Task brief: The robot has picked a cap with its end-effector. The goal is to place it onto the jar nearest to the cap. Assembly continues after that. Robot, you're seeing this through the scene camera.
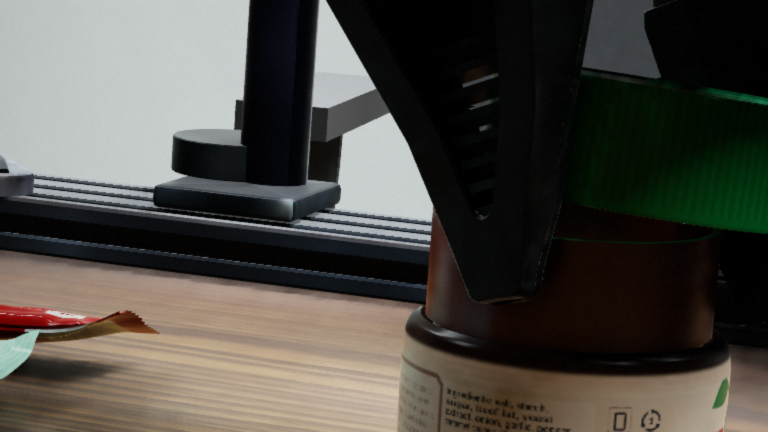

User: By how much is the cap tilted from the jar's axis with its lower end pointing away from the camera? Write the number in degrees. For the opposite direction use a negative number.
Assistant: -4

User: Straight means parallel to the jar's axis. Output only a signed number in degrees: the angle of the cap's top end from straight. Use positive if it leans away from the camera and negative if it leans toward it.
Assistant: 4

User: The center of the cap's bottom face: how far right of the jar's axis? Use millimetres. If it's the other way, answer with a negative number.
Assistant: 13.1

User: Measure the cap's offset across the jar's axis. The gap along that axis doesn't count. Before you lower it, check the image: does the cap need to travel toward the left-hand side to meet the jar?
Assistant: Yes

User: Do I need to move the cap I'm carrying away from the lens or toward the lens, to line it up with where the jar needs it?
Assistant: I need to move it away from the lens.

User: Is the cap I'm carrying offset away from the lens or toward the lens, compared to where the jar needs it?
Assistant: It's offset toward the lens.
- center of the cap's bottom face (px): (643,203)
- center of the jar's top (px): (576,218)
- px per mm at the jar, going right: 4.9
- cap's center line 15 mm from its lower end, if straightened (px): (650,128)
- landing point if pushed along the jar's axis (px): (641,233)
